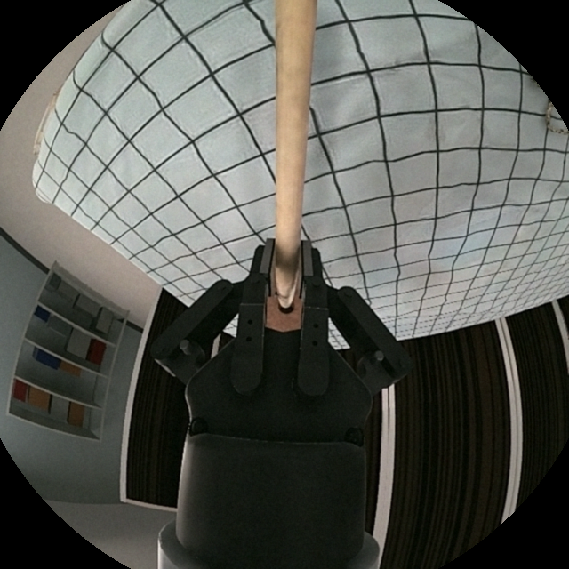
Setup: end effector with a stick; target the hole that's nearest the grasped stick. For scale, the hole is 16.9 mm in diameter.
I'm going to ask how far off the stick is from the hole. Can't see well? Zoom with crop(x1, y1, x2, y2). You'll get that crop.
crop(230, 250, 330, 350)
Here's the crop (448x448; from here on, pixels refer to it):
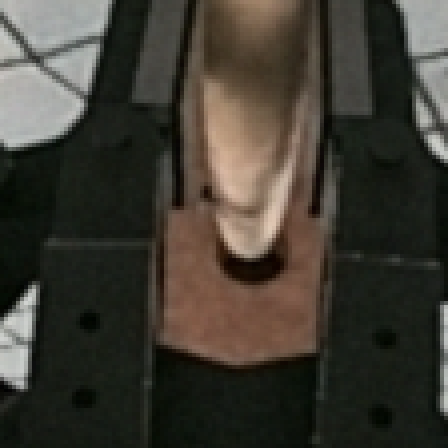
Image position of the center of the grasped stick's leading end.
(249, 237)
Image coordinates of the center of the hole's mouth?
(252, 251)
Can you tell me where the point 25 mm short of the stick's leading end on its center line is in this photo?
(252, 169)
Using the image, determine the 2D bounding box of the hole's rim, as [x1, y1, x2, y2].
[215, 219, 289, 284]
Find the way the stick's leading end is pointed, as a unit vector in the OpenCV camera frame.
[-0.02, 0.59, 0.80]
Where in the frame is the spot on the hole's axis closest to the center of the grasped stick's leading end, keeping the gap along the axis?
(252, 227)
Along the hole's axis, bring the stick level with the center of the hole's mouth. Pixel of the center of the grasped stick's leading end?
(249, 260)
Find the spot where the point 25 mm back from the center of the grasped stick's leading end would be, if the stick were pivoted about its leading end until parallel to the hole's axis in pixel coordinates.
(248, 177)
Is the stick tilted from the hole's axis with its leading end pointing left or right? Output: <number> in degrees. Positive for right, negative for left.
-2
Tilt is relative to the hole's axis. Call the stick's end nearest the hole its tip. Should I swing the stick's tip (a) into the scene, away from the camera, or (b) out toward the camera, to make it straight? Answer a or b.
a
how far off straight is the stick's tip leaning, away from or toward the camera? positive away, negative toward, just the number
-4°
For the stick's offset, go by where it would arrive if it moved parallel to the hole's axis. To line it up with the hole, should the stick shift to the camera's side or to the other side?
the other side
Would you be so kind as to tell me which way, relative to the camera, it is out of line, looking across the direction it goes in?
Toward the camera
